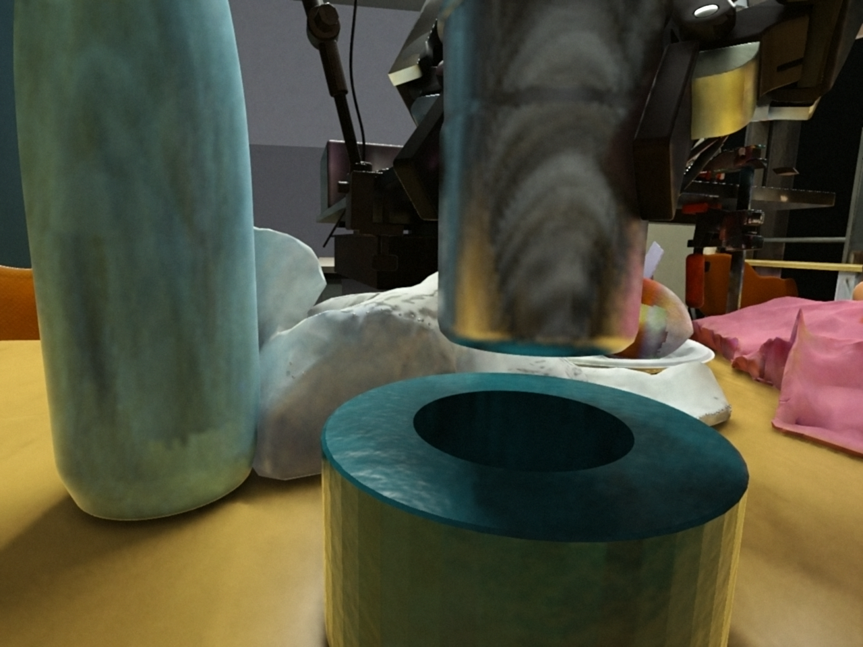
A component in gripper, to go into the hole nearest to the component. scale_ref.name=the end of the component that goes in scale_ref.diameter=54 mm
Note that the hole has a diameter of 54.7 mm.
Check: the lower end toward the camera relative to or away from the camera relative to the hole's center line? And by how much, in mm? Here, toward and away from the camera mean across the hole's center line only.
away, 13.8 mm
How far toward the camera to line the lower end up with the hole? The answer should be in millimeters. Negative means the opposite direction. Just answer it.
13.8
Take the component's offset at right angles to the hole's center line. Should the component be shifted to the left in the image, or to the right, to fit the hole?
It should be shifted to the left.
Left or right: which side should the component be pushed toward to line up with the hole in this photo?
left
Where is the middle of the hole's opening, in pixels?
[519, 422]
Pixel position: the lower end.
[532, 343]
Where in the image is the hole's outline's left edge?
[415, 413]
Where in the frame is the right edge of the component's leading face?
[625, 348]
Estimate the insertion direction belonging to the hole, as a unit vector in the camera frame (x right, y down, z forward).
[-0.02, 0.99, 0.16]
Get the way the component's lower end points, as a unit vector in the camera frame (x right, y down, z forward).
[-0.03, 0.99, 0.11]
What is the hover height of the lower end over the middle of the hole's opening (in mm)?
18.1 mm
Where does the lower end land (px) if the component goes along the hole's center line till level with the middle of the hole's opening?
[529, 406]
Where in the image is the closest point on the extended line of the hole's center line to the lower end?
[522, 353]
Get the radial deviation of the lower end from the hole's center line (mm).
14.0 mm
